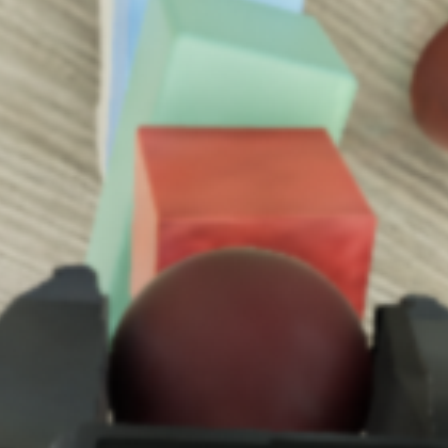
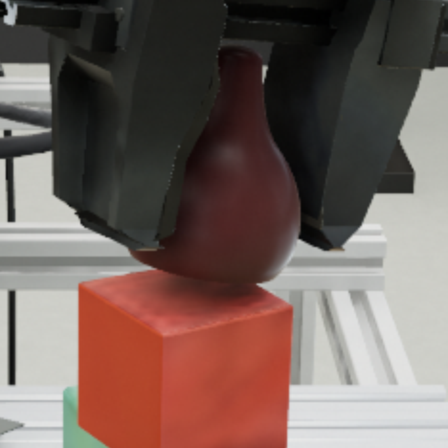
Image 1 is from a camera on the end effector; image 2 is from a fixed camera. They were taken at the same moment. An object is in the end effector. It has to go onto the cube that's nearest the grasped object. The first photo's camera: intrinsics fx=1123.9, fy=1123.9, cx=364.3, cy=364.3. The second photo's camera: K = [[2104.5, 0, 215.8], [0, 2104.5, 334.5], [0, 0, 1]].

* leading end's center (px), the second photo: [203, 262]
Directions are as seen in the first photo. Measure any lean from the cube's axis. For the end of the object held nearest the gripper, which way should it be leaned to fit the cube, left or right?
right
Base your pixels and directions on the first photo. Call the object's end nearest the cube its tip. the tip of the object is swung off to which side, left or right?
right
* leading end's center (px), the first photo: [242, 338]
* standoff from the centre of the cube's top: 5.2 mm
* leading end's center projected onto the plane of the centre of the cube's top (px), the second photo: [202, 289]
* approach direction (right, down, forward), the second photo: [-0.02, 0.93, 0.37]
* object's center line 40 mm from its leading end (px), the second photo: [239, 48]
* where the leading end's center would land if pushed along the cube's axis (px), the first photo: [236, 317]
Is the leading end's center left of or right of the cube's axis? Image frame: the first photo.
left
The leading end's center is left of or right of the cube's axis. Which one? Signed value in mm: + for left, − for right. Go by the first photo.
3.5
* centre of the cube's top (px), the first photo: [263, 315]
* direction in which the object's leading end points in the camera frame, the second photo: [-0.16, 0.95, 0.25]
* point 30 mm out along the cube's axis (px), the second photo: [189, 136]
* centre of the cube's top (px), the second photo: [186, 293]
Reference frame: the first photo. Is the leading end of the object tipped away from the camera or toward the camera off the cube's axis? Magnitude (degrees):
away, 2 degrees
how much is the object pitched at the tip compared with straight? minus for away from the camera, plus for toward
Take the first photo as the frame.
-2°
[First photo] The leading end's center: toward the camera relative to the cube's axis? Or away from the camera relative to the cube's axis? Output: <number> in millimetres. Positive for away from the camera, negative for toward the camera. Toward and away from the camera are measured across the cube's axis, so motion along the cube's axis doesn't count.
-1.1
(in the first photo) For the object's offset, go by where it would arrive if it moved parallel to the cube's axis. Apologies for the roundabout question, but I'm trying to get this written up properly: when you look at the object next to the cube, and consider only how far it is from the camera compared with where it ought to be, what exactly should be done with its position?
Move it farther from the camera
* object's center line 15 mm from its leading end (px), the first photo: [240, 410]
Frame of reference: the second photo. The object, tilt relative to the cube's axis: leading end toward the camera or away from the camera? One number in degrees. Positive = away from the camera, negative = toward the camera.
-7
